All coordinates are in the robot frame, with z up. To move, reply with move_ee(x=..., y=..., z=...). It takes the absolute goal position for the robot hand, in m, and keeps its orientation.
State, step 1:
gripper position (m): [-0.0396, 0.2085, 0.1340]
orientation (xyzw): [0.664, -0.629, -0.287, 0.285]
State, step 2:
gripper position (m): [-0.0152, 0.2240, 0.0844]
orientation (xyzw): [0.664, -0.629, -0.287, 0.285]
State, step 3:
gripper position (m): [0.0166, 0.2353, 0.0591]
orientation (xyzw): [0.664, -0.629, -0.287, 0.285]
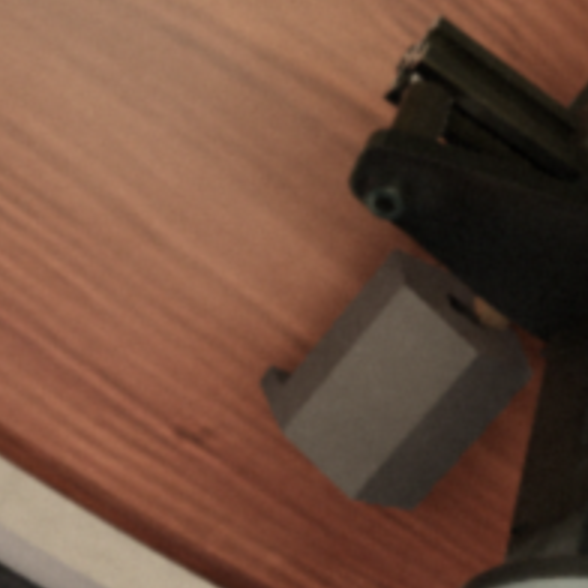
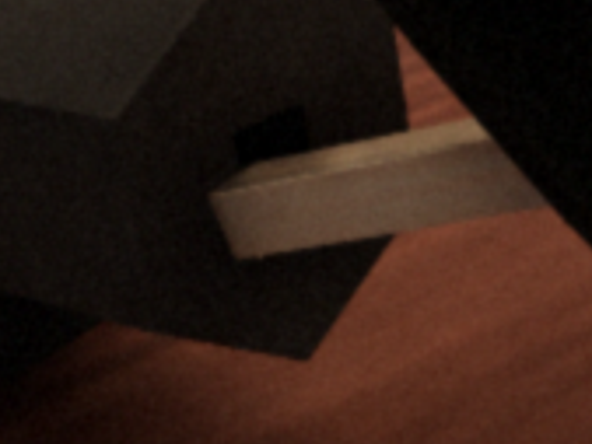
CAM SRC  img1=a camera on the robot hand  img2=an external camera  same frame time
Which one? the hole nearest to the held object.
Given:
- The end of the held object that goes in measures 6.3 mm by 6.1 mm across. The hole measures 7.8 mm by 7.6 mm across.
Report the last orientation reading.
[0.664, -0.629, -0.287, 0.285]

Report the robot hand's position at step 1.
[-0.0396, 0.2085, 0.1340]

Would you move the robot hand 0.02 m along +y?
move_ee(x=0.0166, y=0.2553, z=0.0591)
